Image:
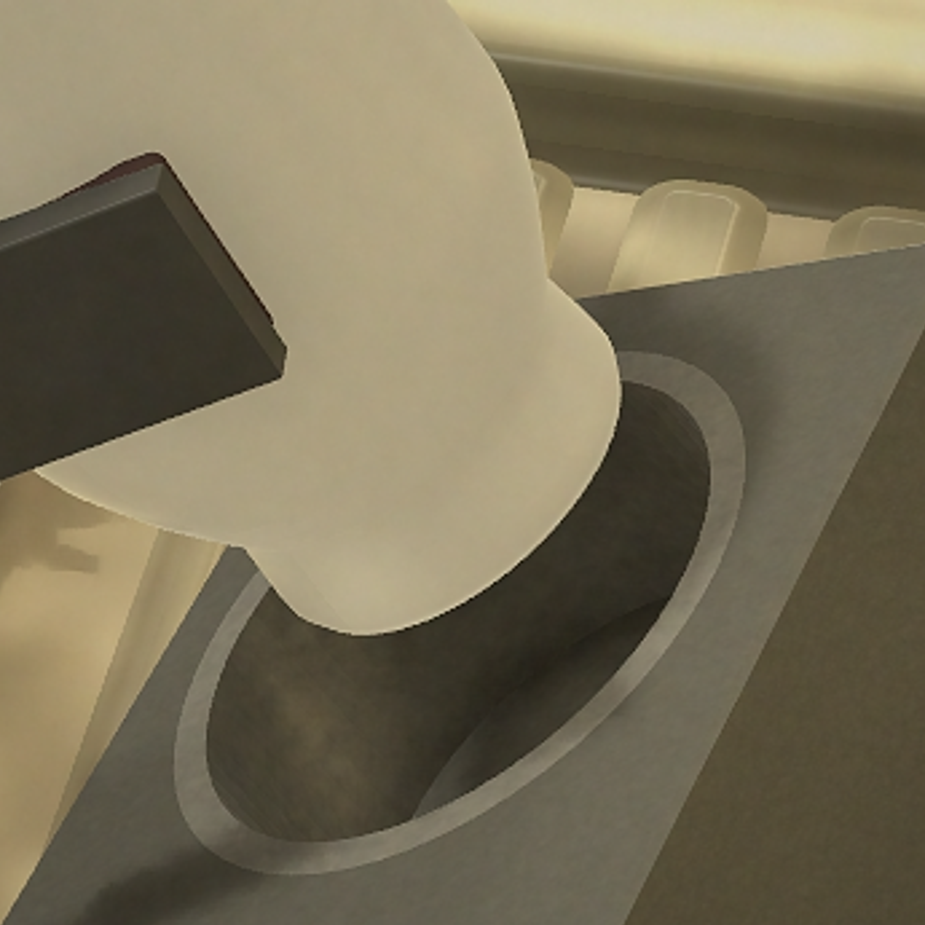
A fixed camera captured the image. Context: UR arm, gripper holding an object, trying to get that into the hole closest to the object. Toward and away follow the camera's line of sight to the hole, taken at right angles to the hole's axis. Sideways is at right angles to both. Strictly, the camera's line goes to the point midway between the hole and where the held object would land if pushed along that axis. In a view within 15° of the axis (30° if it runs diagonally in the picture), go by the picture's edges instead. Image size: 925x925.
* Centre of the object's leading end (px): (457, 481)
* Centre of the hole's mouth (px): (453, 604)
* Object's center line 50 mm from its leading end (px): (107, 91)
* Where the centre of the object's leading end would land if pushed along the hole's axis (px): (511, 544)
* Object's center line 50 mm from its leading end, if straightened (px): (119, 80)
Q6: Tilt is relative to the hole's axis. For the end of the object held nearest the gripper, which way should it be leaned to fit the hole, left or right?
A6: right
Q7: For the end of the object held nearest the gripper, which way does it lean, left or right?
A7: left
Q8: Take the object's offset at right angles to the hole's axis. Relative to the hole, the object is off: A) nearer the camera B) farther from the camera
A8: B
